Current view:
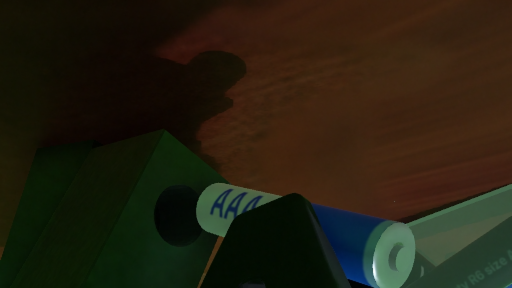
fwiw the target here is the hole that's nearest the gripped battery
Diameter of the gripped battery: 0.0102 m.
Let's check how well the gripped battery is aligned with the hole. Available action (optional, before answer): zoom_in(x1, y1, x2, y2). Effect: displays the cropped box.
zoom_in(100, 138, 250, 288)
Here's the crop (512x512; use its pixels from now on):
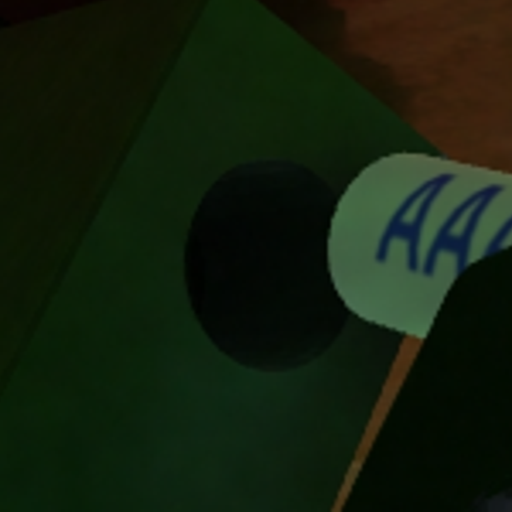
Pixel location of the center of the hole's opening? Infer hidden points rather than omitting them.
x=274, y=264
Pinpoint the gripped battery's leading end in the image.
x=394, y=237
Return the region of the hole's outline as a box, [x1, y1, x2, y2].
[185, 157, 358, 372]
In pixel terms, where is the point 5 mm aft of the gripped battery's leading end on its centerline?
x=446, y=251
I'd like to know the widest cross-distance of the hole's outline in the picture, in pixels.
215 px
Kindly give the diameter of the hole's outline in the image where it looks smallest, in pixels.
173 px
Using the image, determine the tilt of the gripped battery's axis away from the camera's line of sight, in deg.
38 degrees
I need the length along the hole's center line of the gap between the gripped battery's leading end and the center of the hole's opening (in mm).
5.7 mm
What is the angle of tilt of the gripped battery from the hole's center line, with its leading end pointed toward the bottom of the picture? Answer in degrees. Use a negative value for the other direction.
-13
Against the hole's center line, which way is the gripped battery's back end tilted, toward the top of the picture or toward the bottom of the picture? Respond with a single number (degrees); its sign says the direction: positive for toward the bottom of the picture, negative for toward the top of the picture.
13
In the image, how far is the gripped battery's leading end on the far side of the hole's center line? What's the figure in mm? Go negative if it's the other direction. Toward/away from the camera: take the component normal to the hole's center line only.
4.7
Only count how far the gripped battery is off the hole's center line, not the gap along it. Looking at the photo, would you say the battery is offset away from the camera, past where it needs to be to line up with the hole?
Yes
